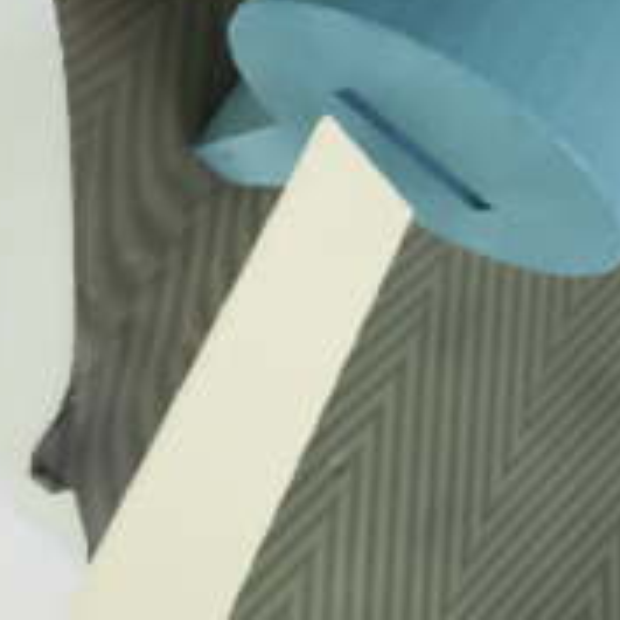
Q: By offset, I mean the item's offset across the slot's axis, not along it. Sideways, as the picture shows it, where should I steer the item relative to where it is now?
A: Further right
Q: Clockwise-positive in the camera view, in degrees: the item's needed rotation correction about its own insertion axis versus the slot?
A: -24°
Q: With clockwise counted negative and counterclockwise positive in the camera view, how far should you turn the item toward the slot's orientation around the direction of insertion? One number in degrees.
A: +24°
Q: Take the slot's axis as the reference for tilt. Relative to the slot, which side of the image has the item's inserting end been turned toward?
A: Left
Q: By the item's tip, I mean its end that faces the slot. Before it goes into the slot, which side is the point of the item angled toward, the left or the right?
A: It's angled toward the left.
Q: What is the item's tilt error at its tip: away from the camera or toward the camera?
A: The tip is off by 4° away from the camera.
